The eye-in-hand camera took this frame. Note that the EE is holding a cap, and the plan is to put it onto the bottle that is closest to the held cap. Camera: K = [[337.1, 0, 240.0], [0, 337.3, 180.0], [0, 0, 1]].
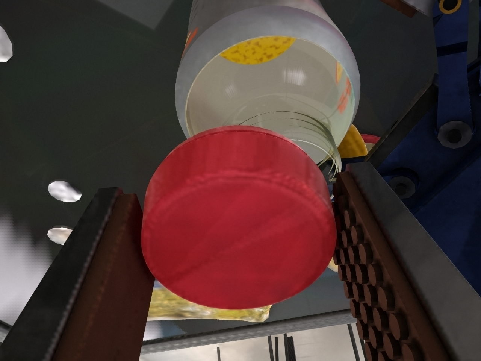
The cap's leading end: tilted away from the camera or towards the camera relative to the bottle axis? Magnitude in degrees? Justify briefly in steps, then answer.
If it were straight, the cap would be seen about 47° from end-on
It's seen about 38° from end-on
Its tail end leans 47 - 38 = 9° towards the camera, so its leading end points away from the camera
Answer: Away, 9°
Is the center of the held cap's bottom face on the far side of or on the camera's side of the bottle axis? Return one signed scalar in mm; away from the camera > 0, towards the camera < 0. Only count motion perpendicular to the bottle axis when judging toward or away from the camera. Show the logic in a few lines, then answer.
Leading end at [237, 196], bottle at [280, 186]
Gap along the axis ≈ 5.2 mm
Pushed straight on, it lands at [236, 180]
Its miss has a component of 10.2 px towards the camera
Scale that way ≈ 2.87 px/mm
Offset = 10.2 / 2.87 = 3.6 mm
Answer: -3.6
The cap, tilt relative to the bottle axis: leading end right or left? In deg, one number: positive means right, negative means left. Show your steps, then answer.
Leading end at [237, 196]
10 mm back along its center line: [238, 225]
If it were straight, that would be at [238, 231]
The difference has a component of 1.3 px right
At about 4.79 px/mm, that's 1.3 / 4.79 = 0.3 mm
Its tail end leans asin(0.3 / 10) = 2° that way, so its leading end points left
Answer: -2
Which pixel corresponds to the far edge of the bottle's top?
[281, 223]
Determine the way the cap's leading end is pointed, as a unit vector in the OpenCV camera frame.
[-0.04, -0.57, 0.82]
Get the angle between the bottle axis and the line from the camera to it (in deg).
46°
